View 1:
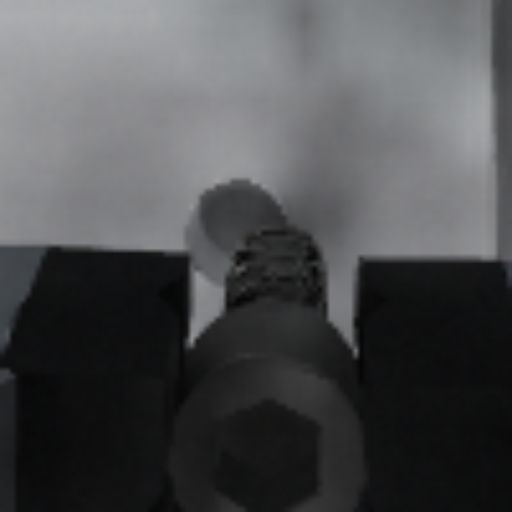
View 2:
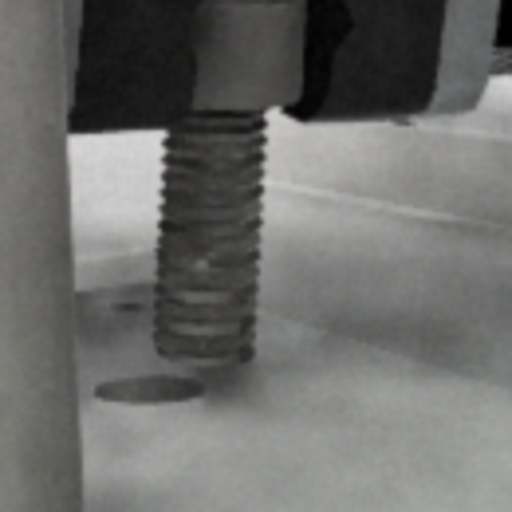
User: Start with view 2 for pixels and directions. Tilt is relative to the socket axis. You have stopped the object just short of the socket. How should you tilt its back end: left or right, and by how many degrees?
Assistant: Left, 5°
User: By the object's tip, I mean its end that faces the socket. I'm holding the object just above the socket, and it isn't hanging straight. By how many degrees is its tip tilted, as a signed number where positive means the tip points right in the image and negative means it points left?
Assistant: -5°
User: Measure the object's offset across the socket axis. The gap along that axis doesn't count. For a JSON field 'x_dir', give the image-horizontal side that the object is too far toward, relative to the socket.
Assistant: right
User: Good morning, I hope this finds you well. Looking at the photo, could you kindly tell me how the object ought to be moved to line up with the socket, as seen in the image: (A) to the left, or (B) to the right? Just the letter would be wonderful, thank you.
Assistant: A
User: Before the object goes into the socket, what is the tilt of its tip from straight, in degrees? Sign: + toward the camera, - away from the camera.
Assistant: -5°
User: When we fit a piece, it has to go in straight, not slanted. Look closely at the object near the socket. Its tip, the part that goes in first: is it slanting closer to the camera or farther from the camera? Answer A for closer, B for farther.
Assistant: B
